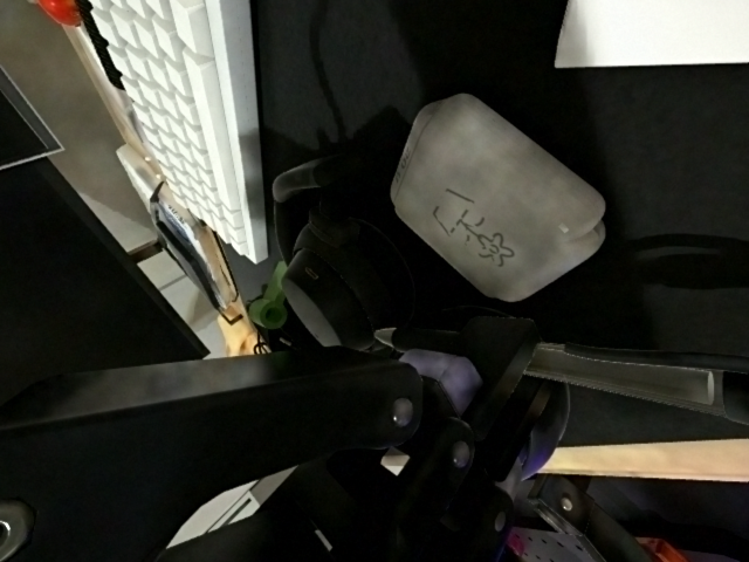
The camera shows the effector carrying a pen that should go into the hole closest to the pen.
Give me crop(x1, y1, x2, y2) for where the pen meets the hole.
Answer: crop(190, 210, 460, 480)
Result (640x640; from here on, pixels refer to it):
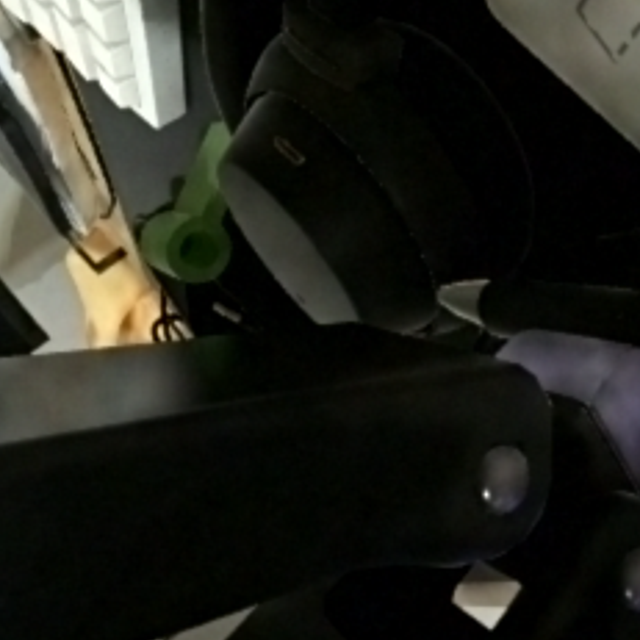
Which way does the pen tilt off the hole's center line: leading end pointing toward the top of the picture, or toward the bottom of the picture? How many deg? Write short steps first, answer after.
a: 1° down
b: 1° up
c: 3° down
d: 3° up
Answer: Leading end at (444, 295)
30 mm back along its center line: (547, 312)
If it were straight, that would be at (546, 321)
The difference has a component of 9.0 px toward the top of the picture
At about 5.86 px/mm, that's 9.0 / 5.86 = 1.5 mm
Its tail end leans asin(1.5 / 30) = 3° that way, so its leading end points toward the bottom of the picture
=> c
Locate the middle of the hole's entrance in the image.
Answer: (199, 250)
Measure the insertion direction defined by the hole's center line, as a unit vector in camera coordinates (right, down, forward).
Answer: [-0.58, -0.01, 0.82]
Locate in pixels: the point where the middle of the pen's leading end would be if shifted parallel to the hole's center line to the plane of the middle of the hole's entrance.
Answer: (203, 233)
